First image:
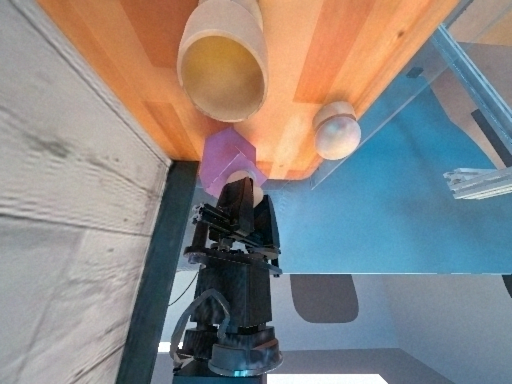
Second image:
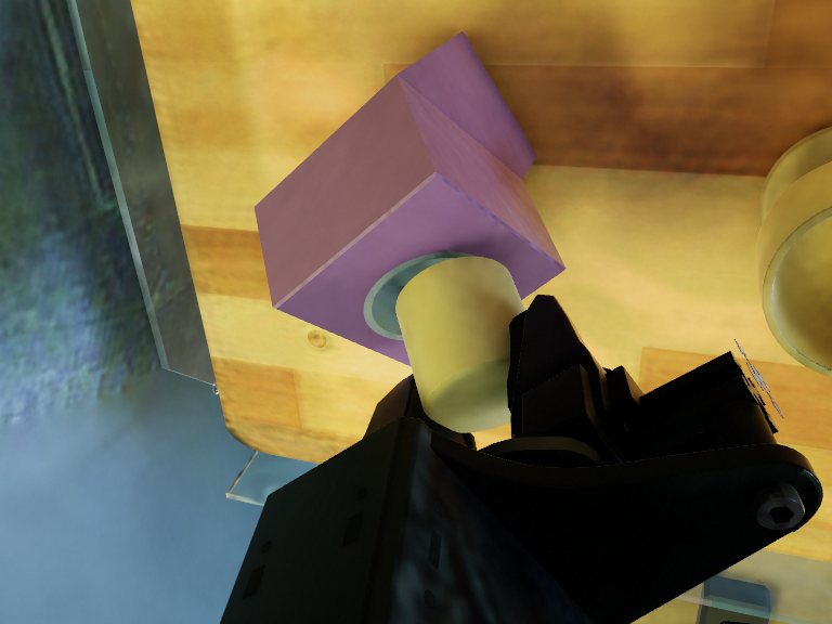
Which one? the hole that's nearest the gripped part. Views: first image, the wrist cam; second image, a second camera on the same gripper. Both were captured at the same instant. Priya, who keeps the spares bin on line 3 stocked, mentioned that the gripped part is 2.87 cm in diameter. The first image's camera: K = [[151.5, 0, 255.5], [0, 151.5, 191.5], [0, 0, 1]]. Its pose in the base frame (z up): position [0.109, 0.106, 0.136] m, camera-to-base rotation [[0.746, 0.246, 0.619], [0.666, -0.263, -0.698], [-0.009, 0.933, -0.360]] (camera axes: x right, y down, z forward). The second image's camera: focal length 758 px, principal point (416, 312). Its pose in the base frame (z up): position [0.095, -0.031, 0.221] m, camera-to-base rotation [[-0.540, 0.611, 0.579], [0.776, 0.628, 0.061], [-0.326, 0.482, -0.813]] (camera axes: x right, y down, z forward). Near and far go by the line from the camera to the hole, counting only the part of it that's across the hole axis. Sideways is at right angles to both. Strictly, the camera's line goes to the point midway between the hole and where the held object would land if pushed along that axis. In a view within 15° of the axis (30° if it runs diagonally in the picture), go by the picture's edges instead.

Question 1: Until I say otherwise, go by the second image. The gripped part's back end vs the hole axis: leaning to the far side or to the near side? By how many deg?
1° to the near side
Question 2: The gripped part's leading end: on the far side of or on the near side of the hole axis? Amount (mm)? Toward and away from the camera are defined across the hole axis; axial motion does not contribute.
4.1 mm to the near side
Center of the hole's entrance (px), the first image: (242, 182)
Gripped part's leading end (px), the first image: (239, 182)
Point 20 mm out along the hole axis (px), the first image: (249, 192)
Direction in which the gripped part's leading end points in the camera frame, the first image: [-0.41, -0.56, 0.72]
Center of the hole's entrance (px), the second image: (430, 299)
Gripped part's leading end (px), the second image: (454, 297)
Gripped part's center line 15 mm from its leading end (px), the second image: (471, 348)
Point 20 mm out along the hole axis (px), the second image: (453, 365)
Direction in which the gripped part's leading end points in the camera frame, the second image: [-0.23, -0.77, 0.60]
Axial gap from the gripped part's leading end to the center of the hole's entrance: 5.0 mm
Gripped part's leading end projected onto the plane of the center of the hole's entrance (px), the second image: (448, 282)
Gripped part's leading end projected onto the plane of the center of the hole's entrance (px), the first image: (237, 180)
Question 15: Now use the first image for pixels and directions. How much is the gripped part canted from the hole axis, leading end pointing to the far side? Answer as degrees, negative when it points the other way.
-1
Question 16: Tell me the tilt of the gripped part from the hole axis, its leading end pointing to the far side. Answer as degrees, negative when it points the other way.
-1
